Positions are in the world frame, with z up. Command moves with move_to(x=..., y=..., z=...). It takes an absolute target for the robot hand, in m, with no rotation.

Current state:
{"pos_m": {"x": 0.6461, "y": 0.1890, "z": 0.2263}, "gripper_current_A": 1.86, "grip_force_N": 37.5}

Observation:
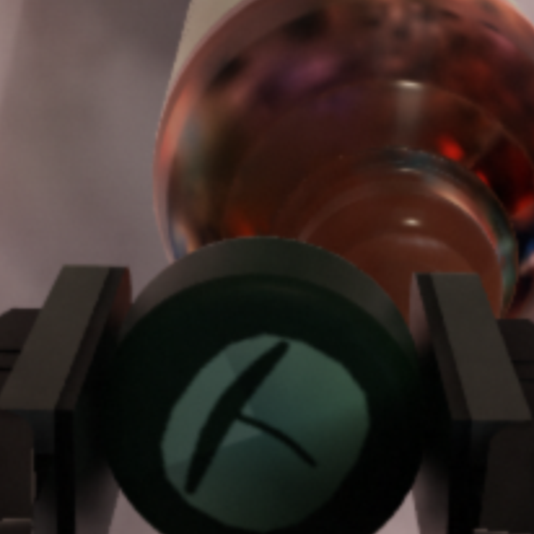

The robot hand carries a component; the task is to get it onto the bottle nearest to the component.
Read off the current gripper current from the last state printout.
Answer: 1.86 A
